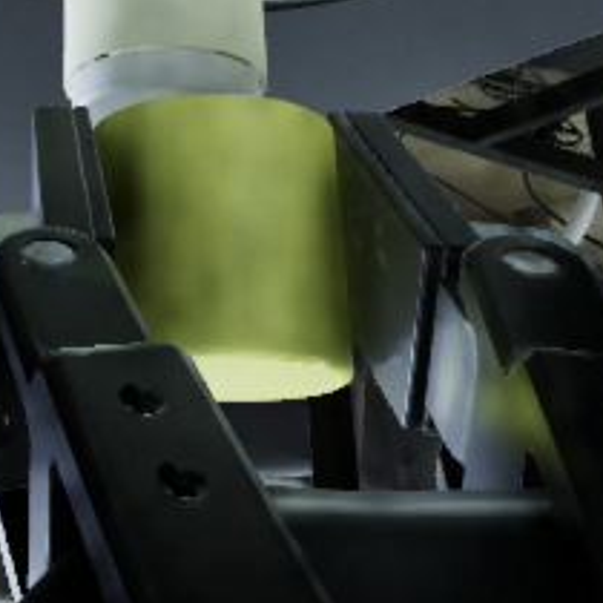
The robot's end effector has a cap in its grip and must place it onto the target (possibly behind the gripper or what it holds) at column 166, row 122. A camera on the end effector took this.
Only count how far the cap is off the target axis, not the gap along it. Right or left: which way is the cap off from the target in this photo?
It's off to the right.

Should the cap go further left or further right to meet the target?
left

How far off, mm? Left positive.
-5.6 mm

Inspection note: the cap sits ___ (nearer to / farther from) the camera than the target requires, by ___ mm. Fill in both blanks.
Nearer to, 5.3 mm

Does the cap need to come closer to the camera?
No.

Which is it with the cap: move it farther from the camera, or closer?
Move it farther from the camera, 5.3 mm.
